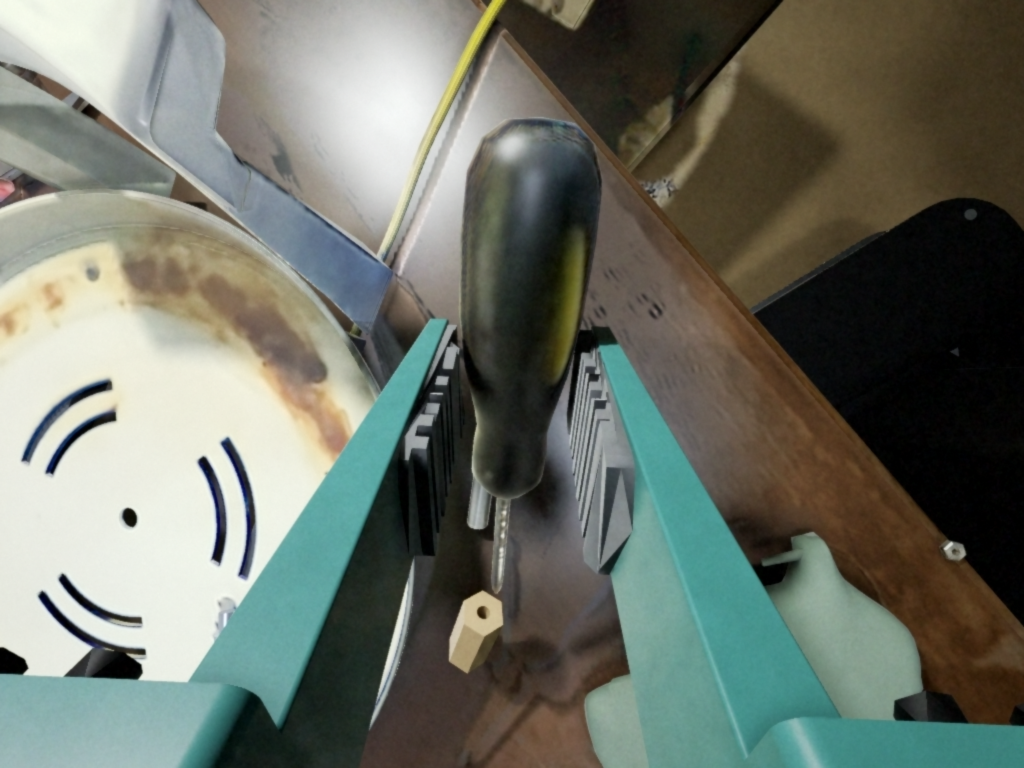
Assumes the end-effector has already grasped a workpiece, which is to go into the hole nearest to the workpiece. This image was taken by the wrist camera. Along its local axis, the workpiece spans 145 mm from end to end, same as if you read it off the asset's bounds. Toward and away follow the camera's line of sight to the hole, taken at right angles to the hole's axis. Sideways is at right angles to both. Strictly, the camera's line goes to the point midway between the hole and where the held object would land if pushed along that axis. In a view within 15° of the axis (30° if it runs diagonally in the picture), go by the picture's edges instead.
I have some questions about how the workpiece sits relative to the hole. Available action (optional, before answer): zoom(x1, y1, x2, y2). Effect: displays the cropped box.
zoom(460, 530, 560, 630)
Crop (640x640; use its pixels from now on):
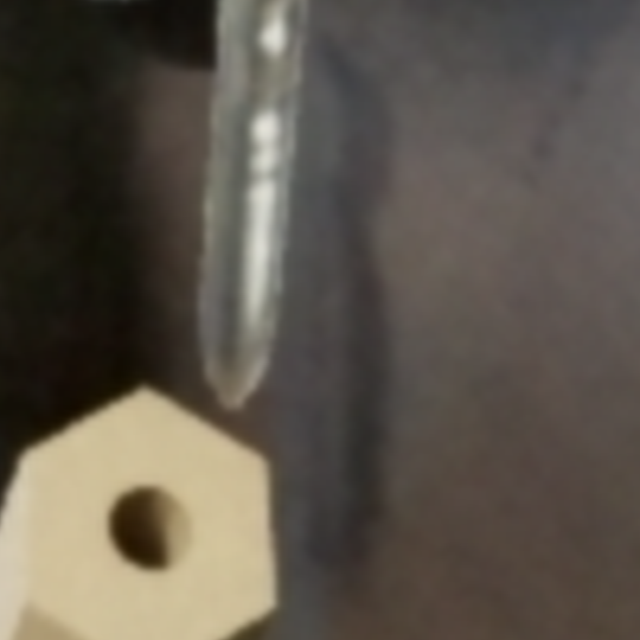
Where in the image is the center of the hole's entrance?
[150, 528]
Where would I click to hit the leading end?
[230, 397]
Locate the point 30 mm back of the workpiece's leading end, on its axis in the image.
[267, 60]
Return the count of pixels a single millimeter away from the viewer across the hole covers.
17.1
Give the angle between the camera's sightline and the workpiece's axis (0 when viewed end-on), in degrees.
31°
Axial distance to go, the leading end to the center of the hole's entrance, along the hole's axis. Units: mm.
11.1 mm
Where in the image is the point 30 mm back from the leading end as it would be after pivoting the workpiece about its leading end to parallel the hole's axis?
[366, 90]
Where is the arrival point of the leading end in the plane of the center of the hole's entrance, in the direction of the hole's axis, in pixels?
[187, 494]
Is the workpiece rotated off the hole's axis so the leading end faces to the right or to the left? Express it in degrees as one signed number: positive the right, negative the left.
+10
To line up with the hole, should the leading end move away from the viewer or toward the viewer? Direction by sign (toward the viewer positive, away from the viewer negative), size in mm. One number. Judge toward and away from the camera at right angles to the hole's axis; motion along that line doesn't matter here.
+2.8
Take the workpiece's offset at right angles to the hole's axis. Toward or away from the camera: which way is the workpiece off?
Away from the camera
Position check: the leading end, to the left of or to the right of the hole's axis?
right
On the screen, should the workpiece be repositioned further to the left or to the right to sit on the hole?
It should be repositioned further to the left.
